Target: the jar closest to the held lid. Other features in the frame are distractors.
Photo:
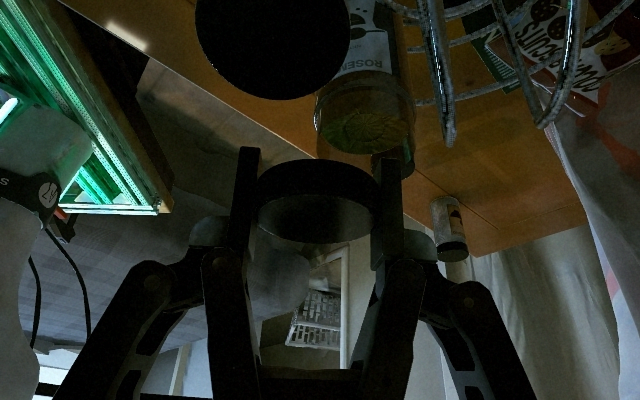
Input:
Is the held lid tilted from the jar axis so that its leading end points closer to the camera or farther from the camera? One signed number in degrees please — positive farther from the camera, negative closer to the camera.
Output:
-6

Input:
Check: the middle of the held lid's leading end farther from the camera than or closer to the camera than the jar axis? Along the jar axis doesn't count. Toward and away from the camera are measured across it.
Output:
closer

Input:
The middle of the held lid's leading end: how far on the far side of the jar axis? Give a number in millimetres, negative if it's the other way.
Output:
-1.2

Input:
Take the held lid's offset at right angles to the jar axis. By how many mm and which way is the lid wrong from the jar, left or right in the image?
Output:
18.2 mm left
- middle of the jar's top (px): [364, 125]
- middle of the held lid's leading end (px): [317, 191]
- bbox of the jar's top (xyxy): [320, 90, 410, 154]
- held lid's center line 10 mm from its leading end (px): [316, 216]
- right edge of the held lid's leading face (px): [379, 192]
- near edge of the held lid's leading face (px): [313, 158]
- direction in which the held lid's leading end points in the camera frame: [0.04, -0.89, 0.46]
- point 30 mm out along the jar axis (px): [366, 183]
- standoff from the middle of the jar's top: 34.6 mm
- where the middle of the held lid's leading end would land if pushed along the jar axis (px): [321, 123]
